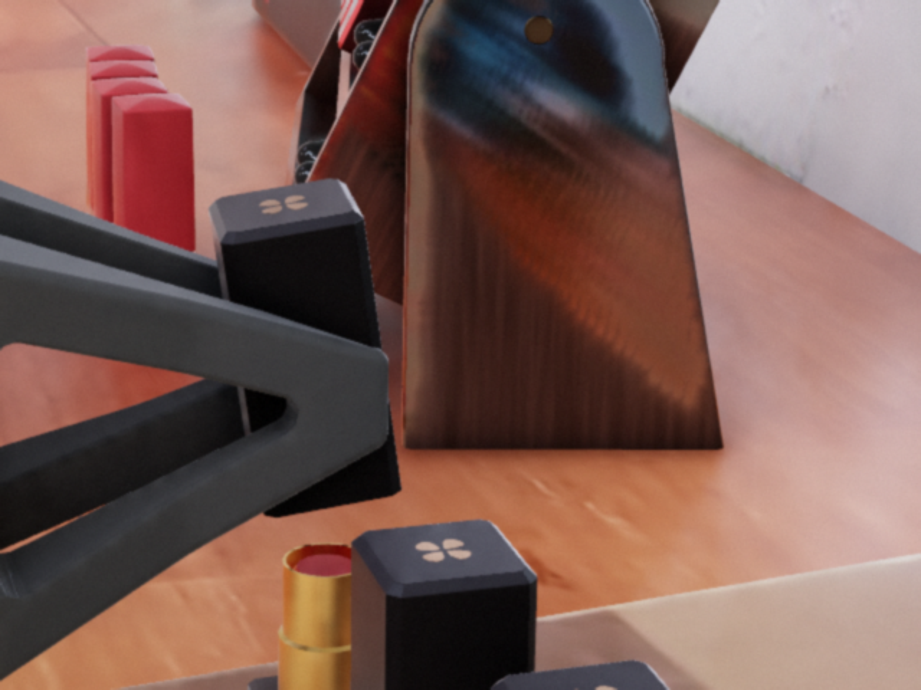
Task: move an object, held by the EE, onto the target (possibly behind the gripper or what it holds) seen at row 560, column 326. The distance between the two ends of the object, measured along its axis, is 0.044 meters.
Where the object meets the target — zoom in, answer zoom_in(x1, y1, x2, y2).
zoom_in(190, 180, 680, 670)
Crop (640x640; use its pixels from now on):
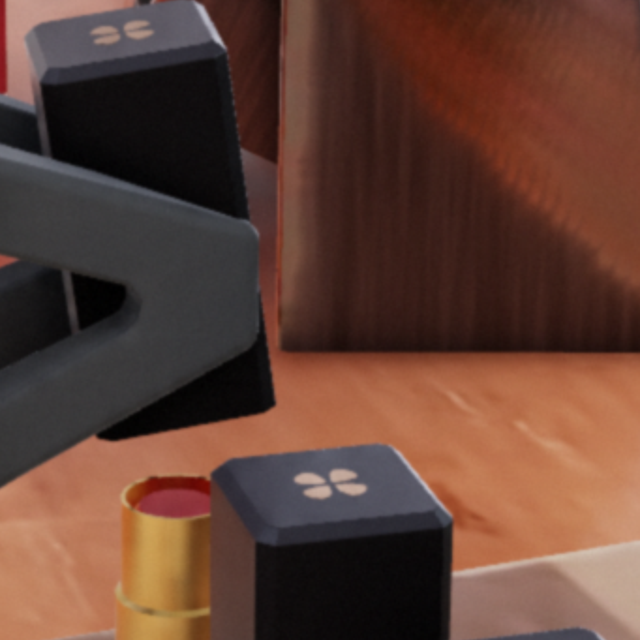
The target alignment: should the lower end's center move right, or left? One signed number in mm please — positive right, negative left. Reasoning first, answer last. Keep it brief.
Lower end at [176, 392], target at [177, 496]
Gap along the axis ≈ 12.0 mm
Pushed straight on, it lands at [175, 488]
Its miss has a component of 1.7 px left
Scale that way ≈ 8.62 px/mm
Offset = 1.7 / 8.62 = 0.2 mm
Answer: 0.2
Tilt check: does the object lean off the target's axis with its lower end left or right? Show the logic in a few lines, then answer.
Lower end at [176, 392]
30 mm back along its center line: [139, 149]
If it were straight, that would be at [176, 144]
The difference has a component of 37.3 px left
At about 8.92 px/mm, that's 37.3 / 8.92 = 4.2 mm
Its rear end leans asin(4.2 / 30) = 8° that way, so its lower end points right
Answer: Right
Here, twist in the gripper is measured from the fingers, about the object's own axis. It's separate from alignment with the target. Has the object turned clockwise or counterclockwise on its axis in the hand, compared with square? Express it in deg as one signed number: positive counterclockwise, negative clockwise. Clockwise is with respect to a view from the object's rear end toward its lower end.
-7
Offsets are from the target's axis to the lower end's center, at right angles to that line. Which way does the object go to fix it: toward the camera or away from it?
Toward the camera, 2.4 mm.
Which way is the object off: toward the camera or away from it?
Away from the camera, 2.4 mm.
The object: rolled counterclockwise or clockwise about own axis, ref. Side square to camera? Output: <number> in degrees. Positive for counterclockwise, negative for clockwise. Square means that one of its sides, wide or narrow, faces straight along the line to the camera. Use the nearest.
5
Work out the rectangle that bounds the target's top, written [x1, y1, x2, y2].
[120, 474, 234, 519]
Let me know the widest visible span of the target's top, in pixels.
114 px
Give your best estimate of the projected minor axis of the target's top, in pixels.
46 px
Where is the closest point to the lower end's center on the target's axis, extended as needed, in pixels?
[177, 400]
